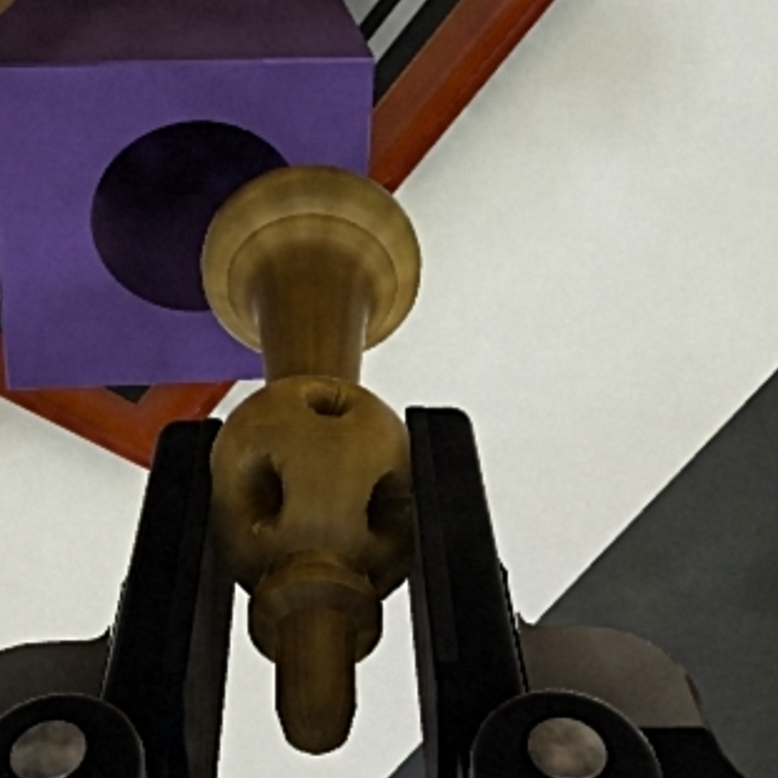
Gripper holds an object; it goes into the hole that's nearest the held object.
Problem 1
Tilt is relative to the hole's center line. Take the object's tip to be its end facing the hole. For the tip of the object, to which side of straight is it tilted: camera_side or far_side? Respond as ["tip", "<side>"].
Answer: ["tip", "camera_side"]
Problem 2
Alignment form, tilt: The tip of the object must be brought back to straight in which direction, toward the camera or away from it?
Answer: The tip must be brought back 3° away from the camera.
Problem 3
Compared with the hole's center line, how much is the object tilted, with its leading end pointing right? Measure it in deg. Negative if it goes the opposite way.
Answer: 8
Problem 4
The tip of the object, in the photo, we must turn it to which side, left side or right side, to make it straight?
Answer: left
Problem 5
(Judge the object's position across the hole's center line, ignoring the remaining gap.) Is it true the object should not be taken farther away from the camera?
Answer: No
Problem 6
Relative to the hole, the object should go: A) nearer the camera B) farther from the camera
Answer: B
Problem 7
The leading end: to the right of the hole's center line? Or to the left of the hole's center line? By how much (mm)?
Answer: 13.9 mm right
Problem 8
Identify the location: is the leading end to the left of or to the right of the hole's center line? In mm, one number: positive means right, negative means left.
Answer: 13.9
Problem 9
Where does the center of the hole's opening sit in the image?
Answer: (198, 219)
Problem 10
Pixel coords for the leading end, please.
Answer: (311, 253)
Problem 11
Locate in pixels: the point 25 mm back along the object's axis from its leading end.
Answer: (312, 380)
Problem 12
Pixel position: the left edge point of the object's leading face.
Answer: (206, 265)
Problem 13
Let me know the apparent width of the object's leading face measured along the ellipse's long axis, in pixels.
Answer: 213
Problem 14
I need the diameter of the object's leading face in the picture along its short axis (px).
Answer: 179
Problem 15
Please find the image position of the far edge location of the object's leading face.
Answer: (325, 338)
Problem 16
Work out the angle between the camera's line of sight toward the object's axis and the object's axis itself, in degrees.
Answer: 33
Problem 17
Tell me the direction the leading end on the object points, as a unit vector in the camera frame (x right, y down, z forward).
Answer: [0.02, -0.48, 0.87]
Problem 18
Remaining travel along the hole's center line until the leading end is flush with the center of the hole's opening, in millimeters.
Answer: 19.4 mm
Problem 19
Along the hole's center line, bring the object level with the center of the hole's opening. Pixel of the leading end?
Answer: (293, 187)
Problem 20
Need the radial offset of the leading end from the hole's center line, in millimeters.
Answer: 14.1
